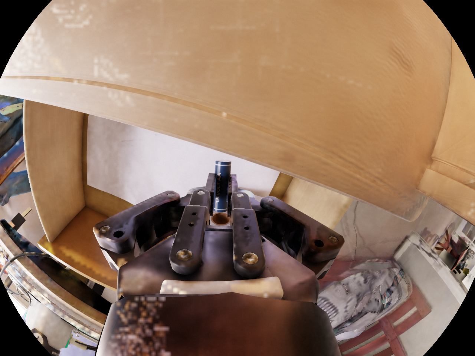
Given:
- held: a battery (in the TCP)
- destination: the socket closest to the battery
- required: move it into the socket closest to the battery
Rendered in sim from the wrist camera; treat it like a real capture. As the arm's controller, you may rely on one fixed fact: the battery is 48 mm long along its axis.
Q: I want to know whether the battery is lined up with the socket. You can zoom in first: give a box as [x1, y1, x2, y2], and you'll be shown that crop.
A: [180, 130, 280, 230]
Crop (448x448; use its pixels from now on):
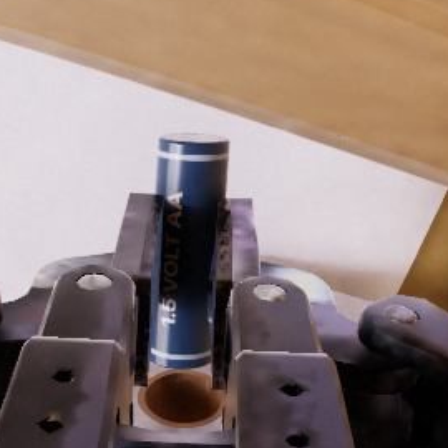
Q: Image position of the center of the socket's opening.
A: [183, 396]
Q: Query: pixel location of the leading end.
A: [179, 360]
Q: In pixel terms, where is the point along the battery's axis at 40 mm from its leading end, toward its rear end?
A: [189, 176]
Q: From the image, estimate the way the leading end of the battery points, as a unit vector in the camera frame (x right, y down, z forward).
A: [-0.08, 0.97, 0.25]
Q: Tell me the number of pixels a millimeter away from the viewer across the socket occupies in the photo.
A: 2.8
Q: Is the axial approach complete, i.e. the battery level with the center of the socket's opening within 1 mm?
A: No
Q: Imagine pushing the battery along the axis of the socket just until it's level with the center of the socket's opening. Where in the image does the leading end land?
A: [179, 391]
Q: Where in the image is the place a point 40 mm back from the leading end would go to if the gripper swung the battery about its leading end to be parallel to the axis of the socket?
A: [183, 187]
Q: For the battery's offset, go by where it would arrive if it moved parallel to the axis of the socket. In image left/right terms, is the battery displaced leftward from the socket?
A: Yes
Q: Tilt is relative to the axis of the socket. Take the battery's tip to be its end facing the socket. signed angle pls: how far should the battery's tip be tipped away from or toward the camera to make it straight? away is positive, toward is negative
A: +10°
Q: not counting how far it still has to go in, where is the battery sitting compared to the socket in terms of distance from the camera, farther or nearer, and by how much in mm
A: farther, 2 mm
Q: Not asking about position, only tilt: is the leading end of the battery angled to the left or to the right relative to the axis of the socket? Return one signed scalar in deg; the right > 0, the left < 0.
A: -2
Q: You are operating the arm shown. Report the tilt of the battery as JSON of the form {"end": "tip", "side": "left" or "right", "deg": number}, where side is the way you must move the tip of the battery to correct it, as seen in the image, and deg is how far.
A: {"end": "tip", "side": "right", "deg": 2}
